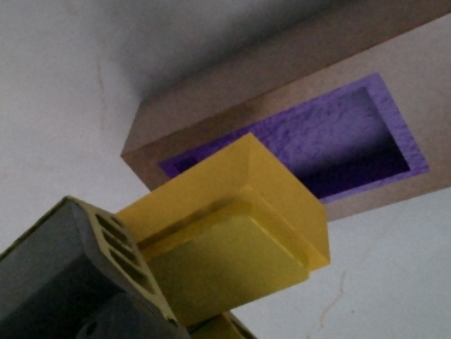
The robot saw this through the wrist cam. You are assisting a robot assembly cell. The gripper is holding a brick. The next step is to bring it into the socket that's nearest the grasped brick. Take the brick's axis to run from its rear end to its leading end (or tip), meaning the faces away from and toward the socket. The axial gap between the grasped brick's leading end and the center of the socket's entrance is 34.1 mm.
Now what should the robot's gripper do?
Turn the brick 9° clockwise, as seen from its rear end. Shift the brick 25 mm right and 6 mm to the far side. Then guide it straight in.

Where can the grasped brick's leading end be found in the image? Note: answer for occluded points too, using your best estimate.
(197, 219)

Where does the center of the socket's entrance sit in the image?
(285, 166)

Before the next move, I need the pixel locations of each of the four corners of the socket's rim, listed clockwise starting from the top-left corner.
(172, 163), (364, 85), (411, 170), (225, 228)

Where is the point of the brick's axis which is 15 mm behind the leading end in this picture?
(190, 260)

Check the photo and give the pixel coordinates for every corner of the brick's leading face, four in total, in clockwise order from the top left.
(87, 230), (250, 131), (326, 207), (157, 285)

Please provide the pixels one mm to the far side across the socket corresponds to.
2.3

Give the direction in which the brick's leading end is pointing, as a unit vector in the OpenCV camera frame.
[0.19, -0.62, 0.76]

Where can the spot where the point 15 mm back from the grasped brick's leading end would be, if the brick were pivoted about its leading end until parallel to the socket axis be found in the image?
(189, 260)

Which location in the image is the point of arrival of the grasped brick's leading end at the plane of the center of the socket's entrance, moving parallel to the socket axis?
(210, 146)
